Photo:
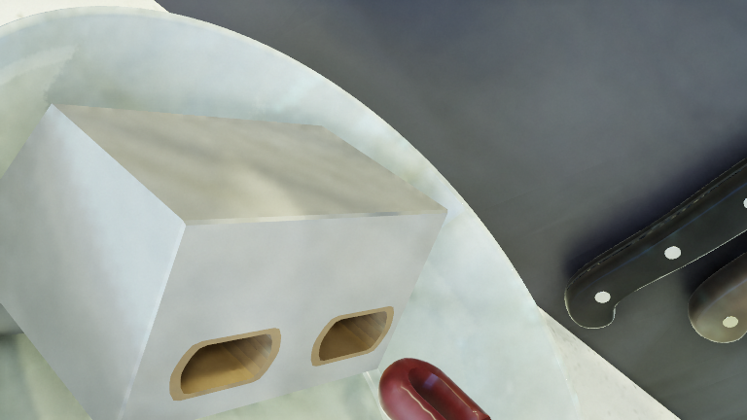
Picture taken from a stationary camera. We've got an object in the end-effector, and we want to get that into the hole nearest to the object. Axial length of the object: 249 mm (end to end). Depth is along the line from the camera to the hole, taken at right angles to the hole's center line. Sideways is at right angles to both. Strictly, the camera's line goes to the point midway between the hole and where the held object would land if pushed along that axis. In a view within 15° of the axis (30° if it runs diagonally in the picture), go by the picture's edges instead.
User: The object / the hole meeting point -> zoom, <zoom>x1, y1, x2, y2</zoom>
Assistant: <zoom>300, 220, 500, 420</zoom>
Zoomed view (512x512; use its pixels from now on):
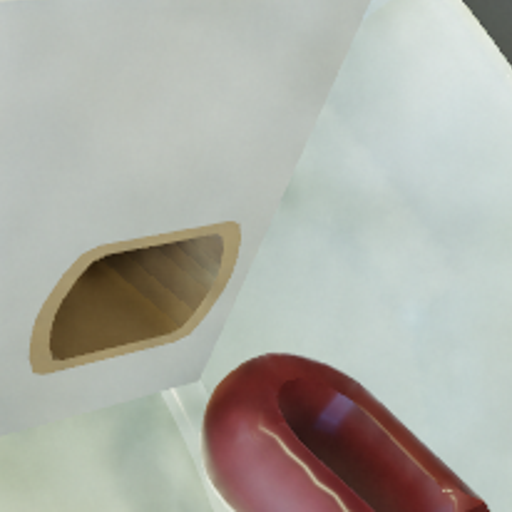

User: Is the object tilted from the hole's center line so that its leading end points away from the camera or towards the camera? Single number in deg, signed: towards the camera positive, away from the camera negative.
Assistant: +9

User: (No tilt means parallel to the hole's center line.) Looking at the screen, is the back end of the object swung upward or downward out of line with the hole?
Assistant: downward
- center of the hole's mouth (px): (139, 296)
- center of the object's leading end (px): (228, 376)
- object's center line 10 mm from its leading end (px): (307, 454)
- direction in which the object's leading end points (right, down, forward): [-0.68, -0.60, 0.42]
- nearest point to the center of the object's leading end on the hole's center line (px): (231, 375)
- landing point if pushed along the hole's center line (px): (136, 297)
